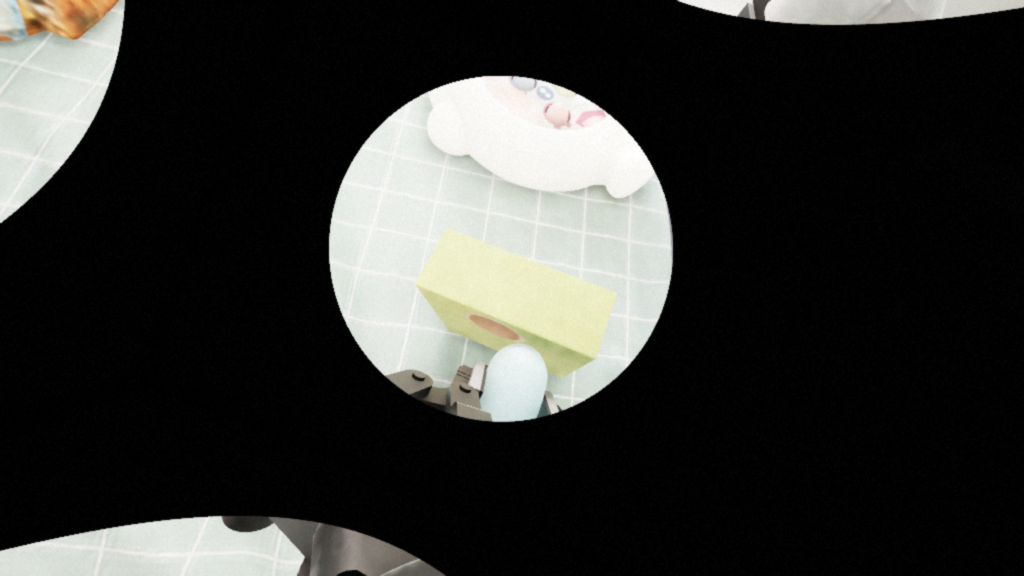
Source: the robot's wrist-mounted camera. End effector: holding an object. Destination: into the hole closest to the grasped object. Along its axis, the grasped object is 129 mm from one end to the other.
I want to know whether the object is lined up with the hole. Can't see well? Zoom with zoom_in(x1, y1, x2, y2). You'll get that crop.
zoom_in(390, 260, 620, 490)
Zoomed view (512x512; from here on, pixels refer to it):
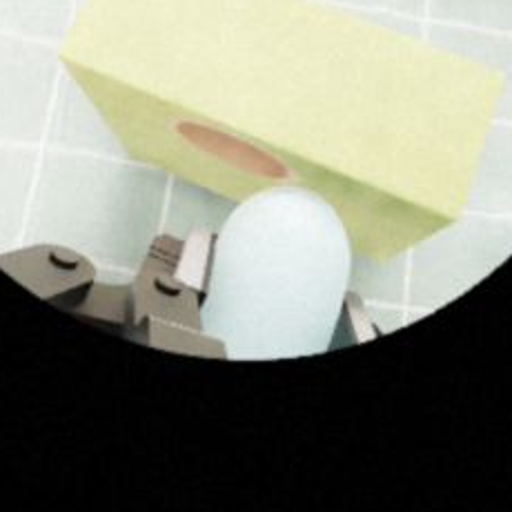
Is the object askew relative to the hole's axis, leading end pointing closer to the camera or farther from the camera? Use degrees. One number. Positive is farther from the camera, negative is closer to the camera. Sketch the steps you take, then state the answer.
If it were straight, the object would be seen about 79° from end-on
It's seen about 75° from end-on
Its back end leans 79 - 75 = 4° closer to the camera, so its leading end points farther from the camera
Final answer: +4
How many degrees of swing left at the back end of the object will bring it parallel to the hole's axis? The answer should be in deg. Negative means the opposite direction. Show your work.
Leading end at [306, 191]
30 mm back along its center line: [262, 316]
If it were straight, that would be at [256, 314]
The difference has a component of 5.7 px right
At about 4.51 px/mm, that's 5.7 / 4.51 = 1.3 mm
Its back end leans asin(1.3 / 30) = 2° that way, so its leading end points left
Final answer: +2
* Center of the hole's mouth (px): [232, 151]
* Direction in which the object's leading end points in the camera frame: [0.34, -0.85, 0.40]
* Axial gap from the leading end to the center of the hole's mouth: 4.1 mm
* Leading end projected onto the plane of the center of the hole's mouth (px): [312, 175]
